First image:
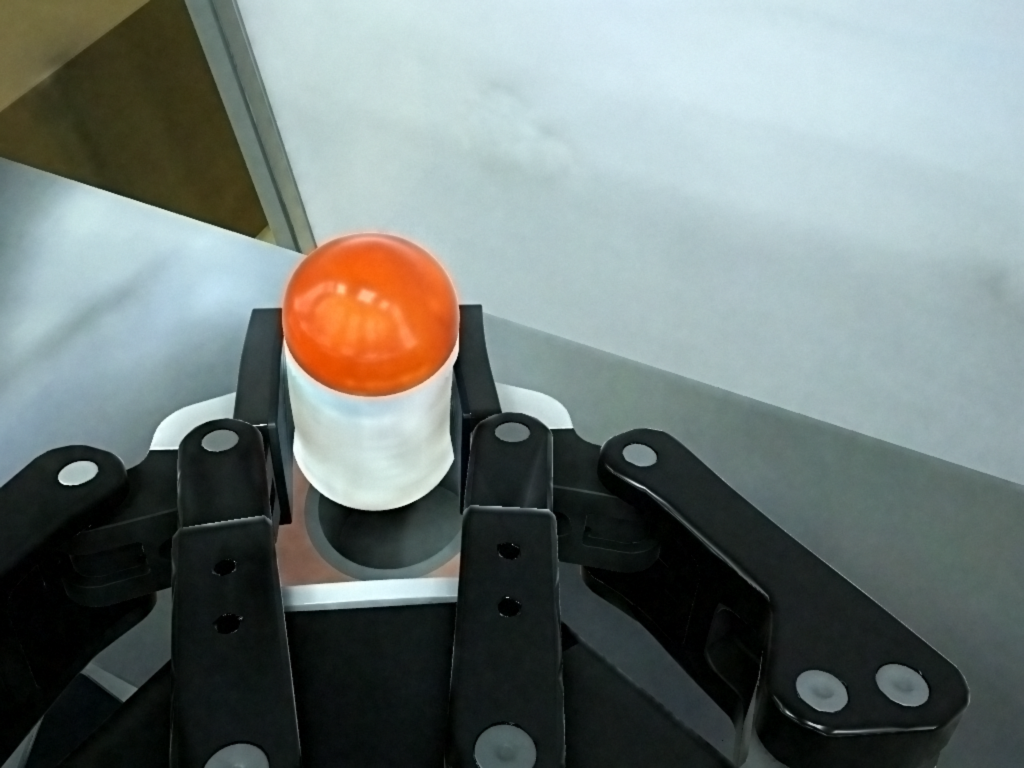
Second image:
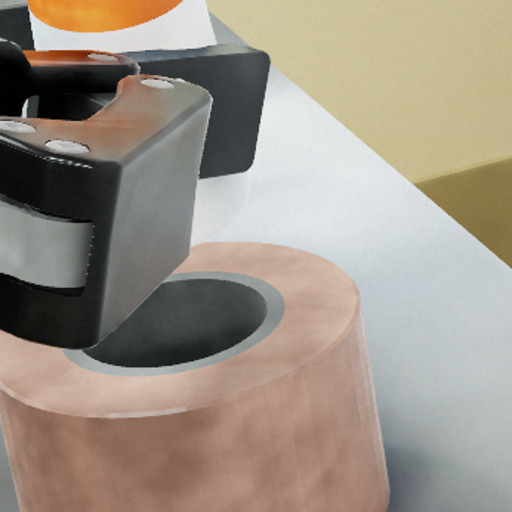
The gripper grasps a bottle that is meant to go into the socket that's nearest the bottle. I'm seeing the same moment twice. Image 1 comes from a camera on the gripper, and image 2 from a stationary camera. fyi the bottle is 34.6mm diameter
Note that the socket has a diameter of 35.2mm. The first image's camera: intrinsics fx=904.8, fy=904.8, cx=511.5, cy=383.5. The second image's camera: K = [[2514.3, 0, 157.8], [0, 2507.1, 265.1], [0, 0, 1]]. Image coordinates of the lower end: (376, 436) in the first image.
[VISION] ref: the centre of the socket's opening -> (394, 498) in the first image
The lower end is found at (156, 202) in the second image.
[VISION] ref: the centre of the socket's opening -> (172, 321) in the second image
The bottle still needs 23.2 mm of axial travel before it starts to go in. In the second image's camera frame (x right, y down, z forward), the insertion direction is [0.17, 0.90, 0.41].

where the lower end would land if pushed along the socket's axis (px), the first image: (393, 491)
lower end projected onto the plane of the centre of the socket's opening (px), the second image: (178, 317)
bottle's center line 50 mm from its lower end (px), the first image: (371, 306)
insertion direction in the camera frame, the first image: [0.05, 0.60, 0.80]
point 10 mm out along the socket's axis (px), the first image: (387, 476)
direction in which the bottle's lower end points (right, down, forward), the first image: [-0.11, 0.48, 0.87]
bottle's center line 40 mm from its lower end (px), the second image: (118, 15)
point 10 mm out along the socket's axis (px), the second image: (162, 273)
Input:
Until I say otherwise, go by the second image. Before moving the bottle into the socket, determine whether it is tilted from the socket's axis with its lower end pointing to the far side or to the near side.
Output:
far side
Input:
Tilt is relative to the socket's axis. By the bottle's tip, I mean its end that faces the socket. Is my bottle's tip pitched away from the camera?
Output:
Yes.
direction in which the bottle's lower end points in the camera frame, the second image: [0.16, 0.78, 0.60]
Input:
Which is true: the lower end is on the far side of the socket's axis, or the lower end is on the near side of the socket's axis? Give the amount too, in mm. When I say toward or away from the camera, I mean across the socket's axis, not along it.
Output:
far side, 1.4 mm
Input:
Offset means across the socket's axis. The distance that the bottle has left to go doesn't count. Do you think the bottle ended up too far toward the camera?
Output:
No
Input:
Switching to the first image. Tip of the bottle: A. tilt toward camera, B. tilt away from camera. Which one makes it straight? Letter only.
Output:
A
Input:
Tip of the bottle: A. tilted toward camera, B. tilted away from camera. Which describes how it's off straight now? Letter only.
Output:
B
